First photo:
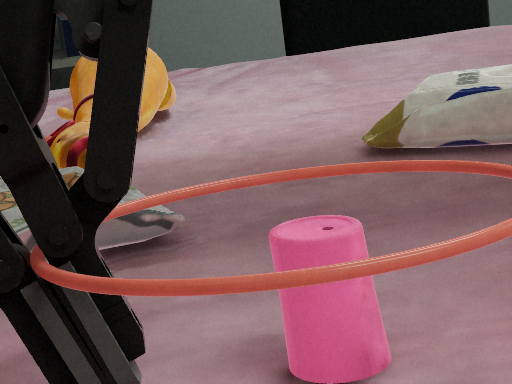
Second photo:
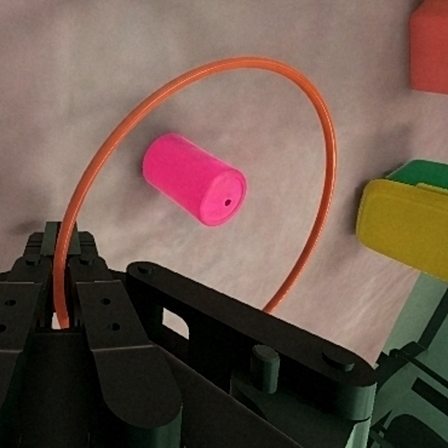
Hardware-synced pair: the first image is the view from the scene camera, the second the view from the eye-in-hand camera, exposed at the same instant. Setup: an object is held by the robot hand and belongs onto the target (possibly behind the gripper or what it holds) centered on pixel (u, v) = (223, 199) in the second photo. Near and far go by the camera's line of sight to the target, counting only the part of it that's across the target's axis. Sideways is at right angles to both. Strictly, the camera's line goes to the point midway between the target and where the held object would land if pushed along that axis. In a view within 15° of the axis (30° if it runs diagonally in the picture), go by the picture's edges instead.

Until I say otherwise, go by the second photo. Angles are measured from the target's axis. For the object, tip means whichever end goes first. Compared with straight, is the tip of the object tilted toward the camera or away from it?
The tip is tilted 1.8° away from the camera.
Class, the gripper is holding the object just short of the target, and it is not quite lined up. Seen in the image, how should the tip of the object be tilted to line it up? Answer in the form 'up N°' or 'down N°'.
up 2.8°
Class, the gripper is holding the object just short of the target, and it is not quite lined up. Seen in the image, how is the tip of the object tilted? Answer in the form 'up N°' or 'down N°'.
down 2.8°
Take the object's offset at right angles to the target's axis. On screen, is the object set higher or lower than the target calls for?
lower
